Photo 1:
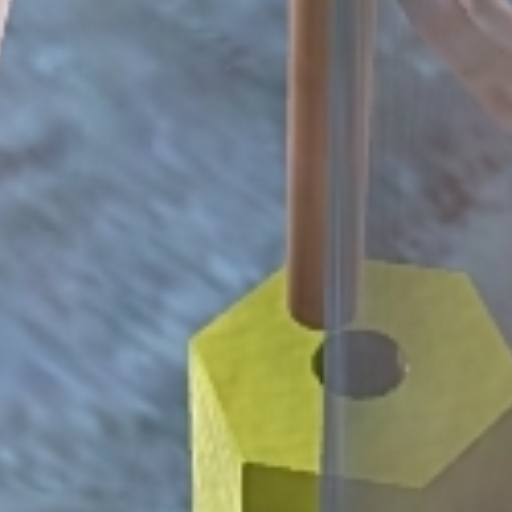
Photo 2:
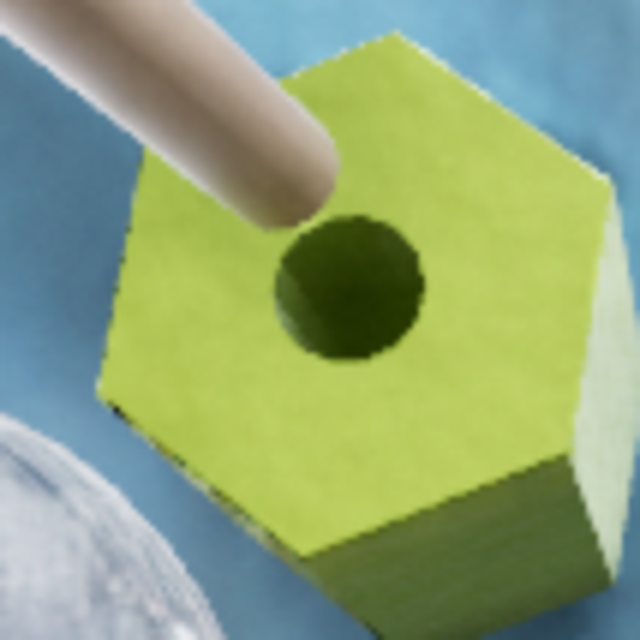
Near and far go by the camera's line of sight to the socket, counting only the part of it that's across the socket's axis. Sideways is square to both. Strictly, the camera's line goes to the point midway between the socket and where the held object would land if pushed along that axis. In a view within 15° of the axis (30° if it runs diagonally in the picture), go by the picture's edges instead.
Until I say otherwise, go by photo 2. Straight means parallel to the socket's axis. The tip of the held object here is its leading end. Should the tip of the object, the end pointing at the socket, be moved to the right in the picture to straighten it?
No
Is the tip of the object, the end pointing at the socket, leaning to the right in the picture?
Yes
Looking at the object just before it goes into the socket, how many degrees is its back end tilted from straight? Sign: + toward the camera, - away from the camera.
-4.9°
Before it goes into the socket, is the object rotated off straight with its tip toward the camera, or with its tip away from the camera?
It's rotated with its tip toward the camera.
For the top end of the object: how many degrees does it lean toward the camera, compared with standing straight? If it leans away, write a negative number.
-4.9°
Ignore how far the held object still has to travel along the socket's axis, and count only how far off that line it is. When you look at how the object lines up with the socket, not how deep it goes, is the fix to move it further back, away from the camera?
No
